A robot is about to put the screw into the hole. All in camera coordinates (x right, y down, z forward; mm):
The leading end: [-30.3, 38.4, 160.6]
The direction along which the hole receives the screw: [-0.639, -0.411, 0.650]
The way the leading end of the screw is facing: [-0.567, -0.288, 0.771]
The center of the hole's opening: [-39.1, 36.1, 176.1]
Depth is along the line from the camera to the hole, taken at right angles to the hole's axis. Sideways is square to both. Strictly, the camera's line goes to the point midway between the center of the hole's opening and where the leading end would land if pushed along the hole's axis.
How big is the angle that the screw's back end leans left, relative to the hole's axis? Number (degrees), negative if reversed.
0

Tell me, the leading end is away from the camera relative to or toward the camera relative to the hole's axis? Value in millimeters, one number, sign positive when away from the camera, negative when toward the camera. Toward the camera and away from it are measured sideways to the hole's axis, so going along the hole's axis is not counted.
-7

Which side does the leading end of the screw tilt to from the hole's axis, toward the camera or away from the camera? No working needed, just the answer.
Away
